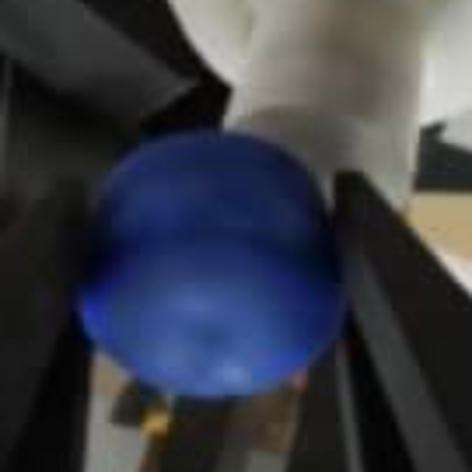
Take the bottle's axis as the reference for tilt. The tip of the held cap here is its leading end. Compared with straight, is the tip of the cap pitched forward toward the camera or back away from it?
The tip is pitched back away from the camera.
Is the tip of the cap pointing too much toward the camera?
No
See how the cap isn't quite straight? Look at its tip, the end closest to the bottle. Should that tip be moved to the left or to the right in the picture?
Right
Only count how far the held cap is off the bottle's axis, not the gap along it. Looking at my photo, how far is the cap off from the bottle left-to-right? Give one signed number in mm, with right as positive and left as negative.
-9.8 mm
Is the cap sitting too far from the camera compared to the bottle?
Yes
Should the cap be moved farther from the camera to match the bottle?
No
